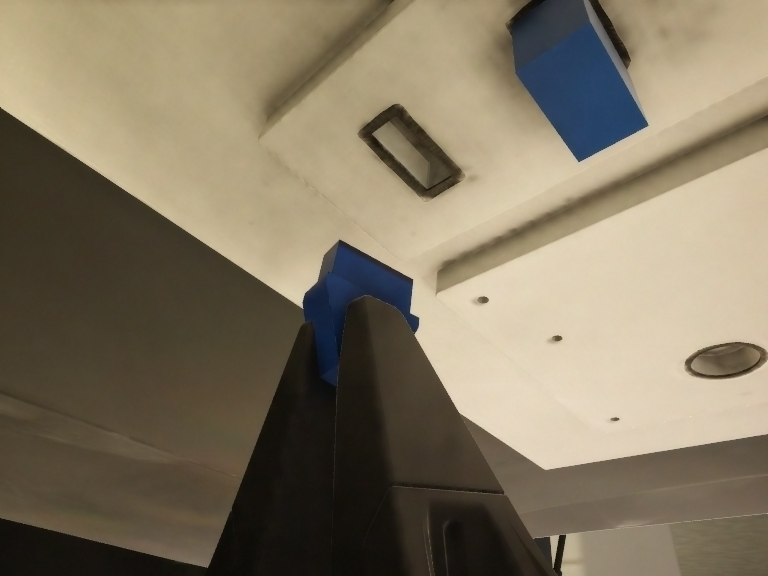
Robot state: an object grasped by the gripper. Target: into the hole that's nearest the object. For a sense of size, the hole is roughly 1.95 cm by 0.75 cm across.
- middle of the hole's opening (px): (412, 156)
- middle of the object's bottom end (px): (369, 267)
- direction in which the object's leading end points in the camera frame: [0.11, -0.79, 0.61]
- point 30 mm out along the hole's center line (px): (399, 257)
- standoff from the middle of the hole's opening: 23.3 mm
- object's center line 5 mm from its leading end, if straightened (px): (366, 286)
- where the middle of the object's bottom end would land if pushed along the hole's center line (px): (382, 194)
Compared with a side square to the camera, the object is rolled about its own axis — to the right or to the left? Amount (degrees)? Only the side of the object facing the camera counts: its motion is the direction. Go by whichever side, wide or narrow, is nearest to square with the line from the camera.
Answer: 28° right
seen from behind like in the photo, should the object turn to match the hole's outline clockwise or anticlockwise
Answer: clockwise
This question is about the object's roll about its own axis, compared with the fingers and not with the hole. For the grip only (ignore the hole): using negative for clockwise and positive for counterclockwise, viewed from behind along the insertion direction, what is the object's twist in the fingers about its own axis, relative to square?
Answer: 13°
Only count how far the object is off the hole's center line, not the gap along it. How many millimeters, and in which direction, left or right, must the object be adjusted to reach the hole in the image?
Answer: 5.5 mm, right
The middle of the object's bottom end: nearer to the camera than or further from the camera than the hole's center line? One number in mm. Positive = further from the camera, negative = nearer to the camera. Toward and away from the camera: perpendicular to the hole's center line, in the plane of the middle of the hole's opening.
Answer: +12.0
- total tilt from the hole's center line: 1°
